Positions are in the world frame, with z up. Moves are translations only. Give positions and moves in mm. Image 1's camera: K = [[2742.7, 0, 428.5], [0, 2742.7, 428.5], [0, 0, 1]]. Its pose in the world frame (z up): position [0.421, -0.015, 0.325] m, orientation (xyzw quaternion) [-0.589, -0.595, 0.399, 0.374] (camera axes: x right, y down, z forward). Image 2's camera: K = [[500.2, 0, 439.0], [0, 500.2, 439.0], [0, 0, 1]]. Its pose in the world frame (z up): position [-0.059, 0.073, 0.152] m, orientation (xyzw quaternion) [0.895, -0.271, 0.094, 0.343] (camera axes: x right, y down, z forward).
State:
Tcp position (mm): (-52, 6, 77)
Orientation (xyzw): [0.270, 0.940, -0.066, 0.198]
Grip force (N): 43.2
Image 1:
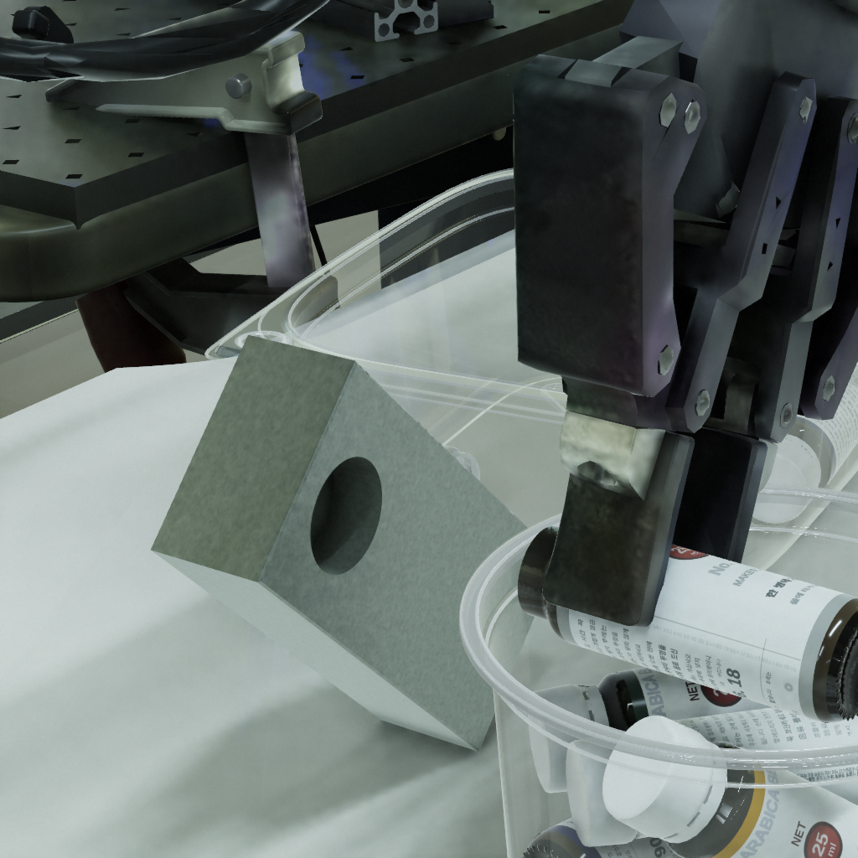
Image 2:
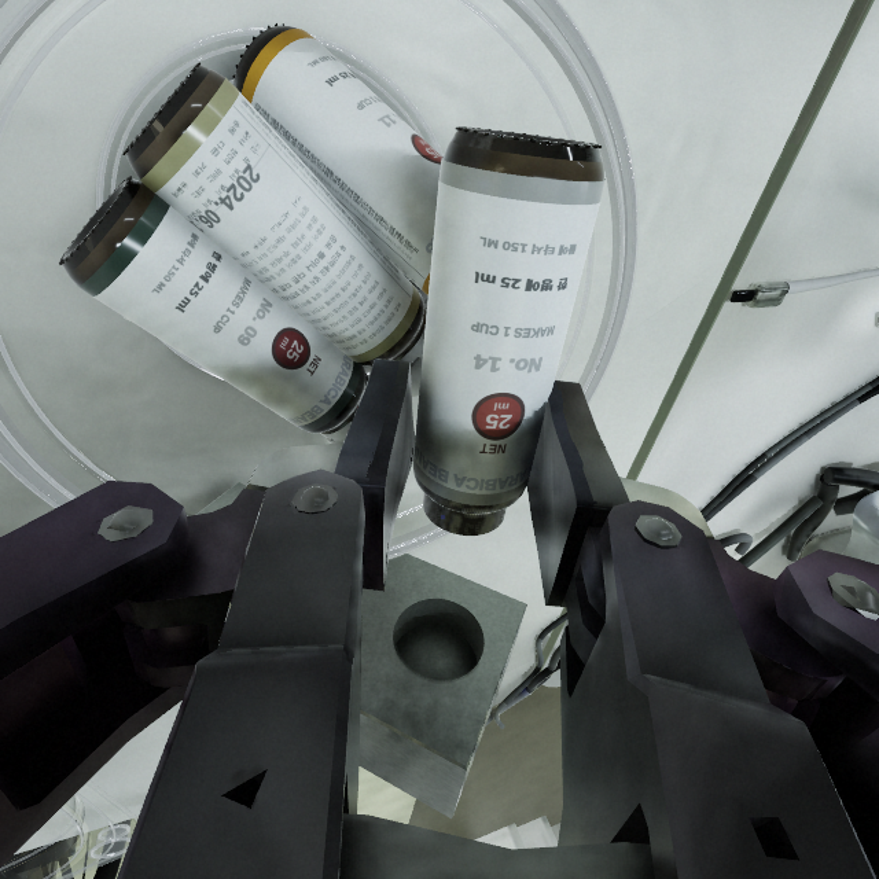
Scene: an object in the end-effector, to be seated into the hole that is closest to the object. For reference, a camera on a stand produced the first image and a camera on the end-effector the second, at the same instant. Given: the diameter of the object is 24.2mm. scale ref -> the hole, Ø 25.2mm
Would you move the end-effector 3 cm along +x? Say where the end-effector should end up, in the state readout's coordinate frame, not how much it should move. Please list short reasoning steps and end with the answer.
Now at (-52, 6, 77)
Move by (30, 0, 0)
x: -52 + 30 = -22
y: 6 + 0 = 6
z: 77 + 0 = 77
Answer: (-22, 6, 77)
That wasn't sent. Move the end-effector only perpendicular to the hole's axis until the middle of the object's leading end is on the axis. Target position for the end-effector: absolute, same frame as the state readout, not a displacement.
(-52, 6, 77)
